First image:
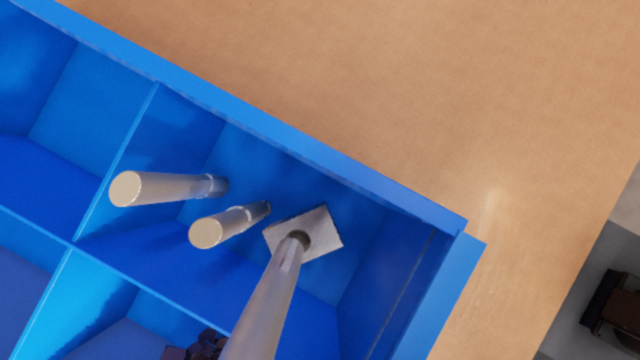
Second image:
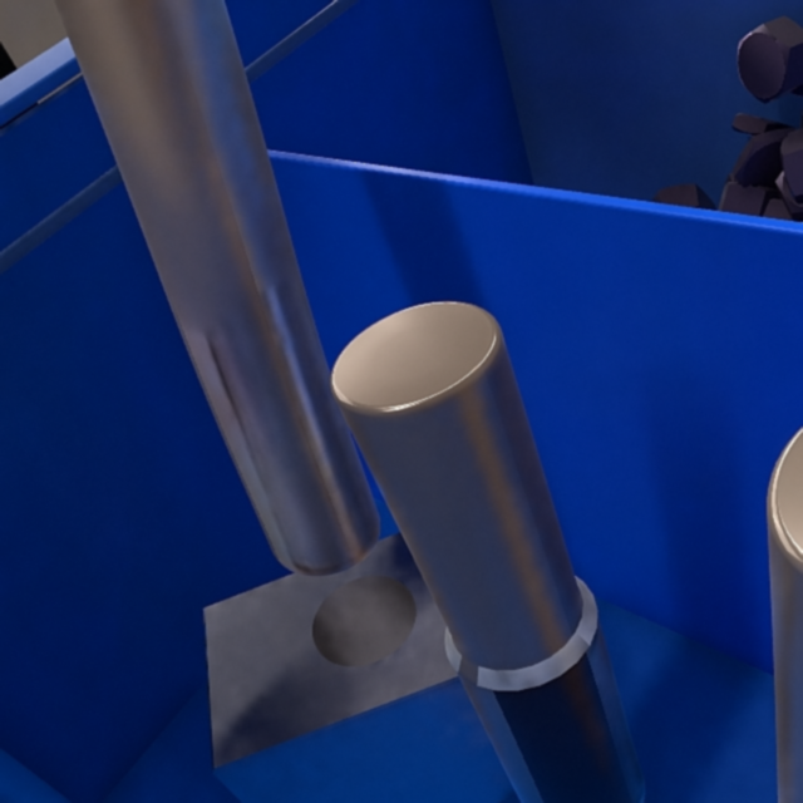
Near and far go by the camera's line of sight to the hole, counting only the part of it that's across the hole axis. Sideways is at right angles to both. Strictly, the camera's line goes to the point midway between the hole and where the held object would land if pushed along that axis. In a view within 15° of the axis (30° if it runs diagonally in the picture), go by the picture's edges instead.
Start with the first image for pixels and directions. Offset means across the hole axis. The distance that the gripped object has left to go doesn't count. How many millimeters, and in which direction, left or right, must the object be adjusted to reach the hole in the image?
2.4 mm, right
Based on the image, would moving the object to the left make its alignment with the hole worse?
Yes
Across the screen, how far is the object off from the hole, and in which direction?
2.4 mm to the left
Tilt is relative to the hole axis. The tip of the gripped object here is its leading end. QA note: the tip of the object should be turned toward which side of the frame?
Left
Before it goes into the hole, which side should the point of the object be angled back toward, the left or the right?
It should be angled back toward the left.
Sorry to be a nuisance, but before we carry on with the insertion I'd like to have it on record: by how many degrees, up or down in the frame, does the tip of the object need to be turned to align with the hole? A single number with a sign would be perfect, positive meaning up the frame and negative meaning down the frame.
-11°
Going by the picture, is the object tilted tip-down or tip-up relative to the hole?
tip-up
